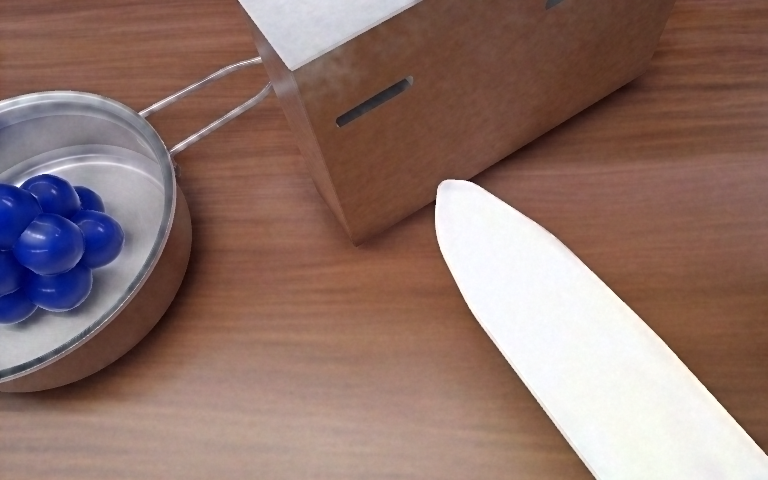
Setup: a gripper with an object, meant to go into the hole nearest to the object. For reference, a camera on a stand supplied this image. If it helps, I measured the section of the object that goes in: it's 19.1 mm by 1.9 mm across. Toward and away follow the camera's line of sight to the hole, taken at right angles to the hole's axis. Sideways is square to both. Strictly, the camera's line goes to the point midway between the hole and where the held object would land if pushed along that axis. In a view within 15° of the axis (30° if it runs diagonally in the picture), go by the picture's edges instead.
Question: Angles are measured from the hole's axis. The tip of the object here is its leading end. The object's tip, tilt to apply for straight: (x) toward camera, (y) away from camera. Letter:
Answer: y
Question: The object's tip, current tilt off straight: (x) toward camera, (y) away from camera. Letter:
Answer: x
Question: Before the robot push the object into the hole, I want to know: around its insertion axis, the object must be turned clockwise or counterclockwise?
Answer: Clockwise
